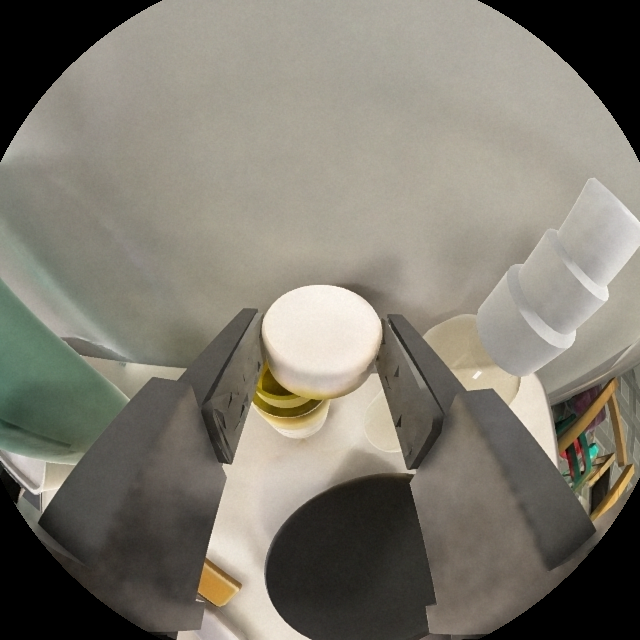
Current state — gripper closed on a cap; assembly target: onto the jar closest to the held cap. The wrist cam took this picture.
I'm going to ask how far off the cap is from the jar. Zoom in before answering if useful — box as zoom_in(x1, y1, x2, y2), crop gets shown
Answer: zoom_in(220, 270, 450, 500)
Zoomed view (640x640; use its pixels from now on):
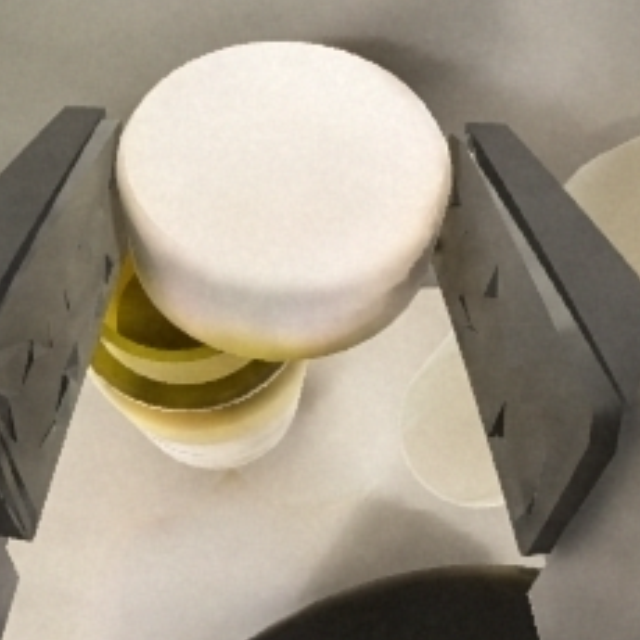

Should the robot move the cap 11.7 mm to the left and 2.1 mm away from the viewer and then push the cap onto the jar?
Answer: No. Tilt the cap's rear end 11° toward the viewer, pivoting on its bottom. Then make that move, and push it straight on.
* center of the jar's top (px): [176, 254]
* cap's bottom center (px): [280, 232]
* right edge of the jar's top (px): [288, 241]
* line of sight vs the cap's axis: 37°
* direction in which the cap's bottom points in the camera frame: [-0.03, 0.70, 0.71]
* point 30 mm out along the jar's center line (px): [135, 97]
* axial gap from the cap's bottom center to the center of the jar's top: 7.3 mm
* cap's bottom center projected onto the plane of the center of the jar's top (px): [279, 259]
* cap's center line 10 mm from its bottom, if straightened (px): [283, 185]
